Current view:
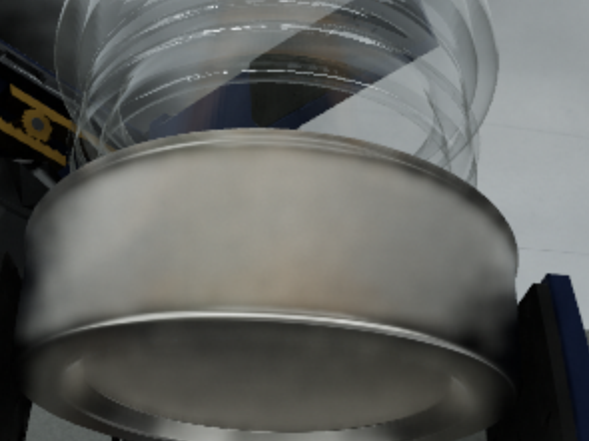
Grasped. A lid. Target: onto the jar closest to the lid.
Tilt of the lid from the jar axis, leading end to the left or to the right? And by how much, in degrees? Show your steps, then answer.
Leading end at (270, 281)
20 mm back along its center line: (264, 410)
If it were straight, that would be at (264, 410)
The difference has a component of 0.1 px to the left
At about 7.15 px/mm, that's 0.1 / 7.15 = 0.0 mm
Its tail end leans asin(0.0 / 20) = 0° that way
Answer: 0°

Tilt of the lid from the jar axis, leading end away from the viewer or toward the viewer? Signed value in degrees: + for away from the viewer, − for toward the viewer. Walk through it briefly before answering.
If it were straight, the lid would be seen about 65° from end-on
It's seen about 64° from end-on
Its tail end leans 65 - 64 = 1° toward the viewer, so its leading end points away from the viewer
Answer: 1

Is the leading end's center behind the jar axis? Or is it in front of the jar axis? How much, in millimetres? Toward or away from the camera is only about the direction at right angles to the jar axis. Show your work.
Leading end at (270, 281), jar at (271, 208)
Gap along the axis ≈ 9.1 mm
Pushed straight on, it lands at (272, 228)
Its miss has a component of 20.0 px away from the viewer
Scale that way ≈ 3.3 px/mm
Offset = 20.0 / 3.3 = 6.1 mm
Answer: 6.1 mm behind

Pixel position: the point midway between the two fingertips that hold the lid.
(269, 310)

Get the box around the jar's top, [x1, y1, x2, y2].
[70, 66, 475, 292]

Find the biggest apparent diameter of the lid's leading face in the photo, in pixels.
492

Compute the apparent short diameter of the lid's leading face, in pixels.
235

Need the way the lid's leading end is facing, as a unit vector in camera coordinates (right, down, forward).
[0.06, -0.91, 0.41]
